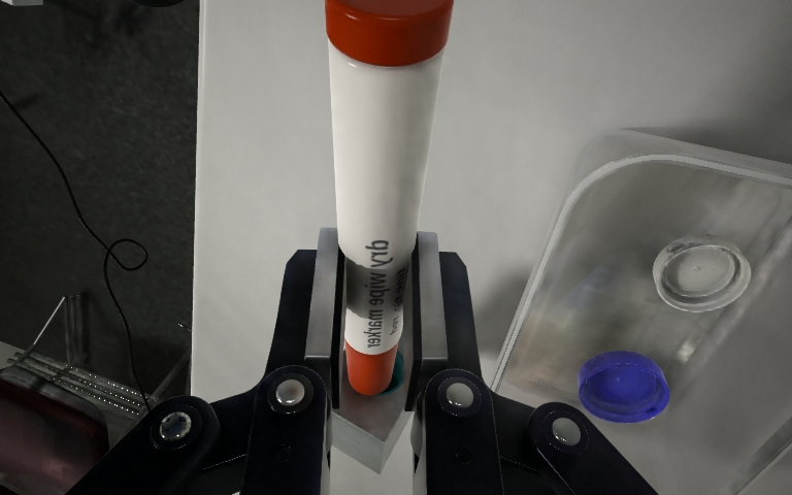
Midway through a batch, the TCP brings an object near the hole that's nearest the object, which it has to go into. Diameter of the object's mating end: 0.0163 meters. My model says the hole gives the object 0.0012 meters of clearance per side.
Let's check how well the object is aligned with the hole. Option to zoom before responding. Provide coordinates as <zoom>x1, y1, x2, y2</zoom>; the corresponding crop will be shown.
<zoom>280, 290, 420, 430</zoom>
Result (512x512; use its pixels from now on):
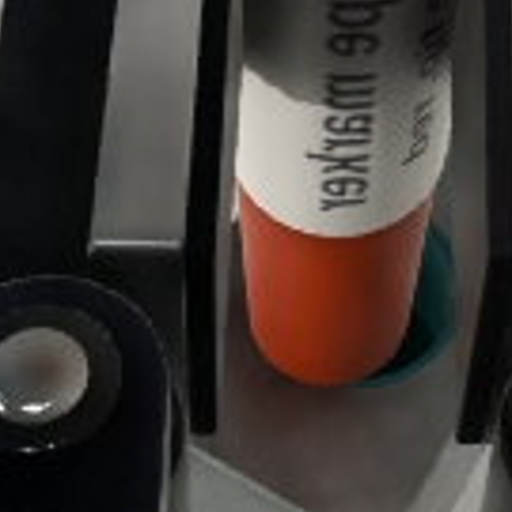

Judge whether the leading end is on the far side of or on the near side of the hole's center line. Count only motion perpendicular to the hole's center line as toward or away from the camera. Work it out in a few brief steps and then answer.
Leading end at (329, 311), hole at (359, 287)
Gap along the axis ≈ 1.6 mm
Pushed straight in, it lands at (328, 317)
Its miss has a component of 32.2 px to the near side
Scale that way ≈ 9.6 px/mm
Offset = 32.2 / 9.6 = 3.4 mm
Final answer: near side
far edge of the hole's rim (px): (364, 201)
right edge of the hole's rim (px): (453, 293)
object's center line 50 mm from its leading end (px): (342, 46)
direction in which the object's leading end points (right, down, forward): [-0.06, 0.61, 0.79]
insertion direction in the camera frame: [-0.06, 0.61, 0.79]
